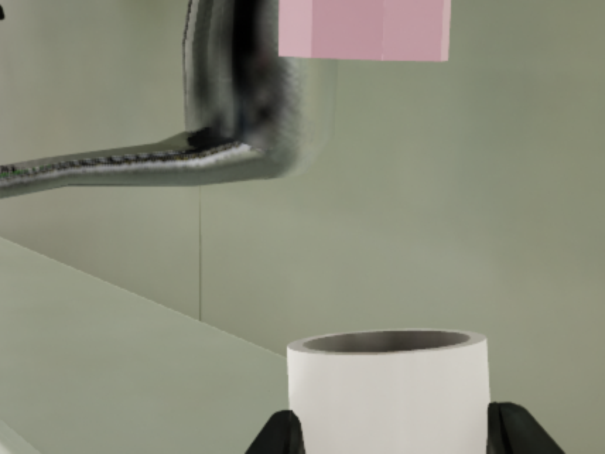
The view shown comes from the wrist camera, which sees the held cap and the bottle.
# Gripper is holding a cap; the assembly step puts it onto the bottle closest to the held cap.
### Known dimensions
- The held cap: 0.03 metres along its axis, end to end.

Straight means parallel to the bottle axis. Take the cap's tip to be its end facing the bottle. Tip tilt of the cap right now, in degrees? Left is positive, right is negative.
+5°
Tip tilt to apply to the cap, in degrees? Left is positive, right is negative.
-5°
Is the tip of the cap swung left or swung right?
It's swung left.
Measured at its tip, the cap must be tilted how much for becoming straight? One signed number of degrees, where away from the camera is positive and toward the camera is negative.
-13°
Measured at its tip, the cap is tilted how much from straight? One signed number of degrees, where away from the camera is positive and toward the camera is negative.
+13°
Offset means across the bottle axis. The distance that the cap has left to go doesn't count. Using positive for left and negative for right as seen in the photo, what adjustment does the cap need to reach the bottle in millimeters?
+3.4 mm
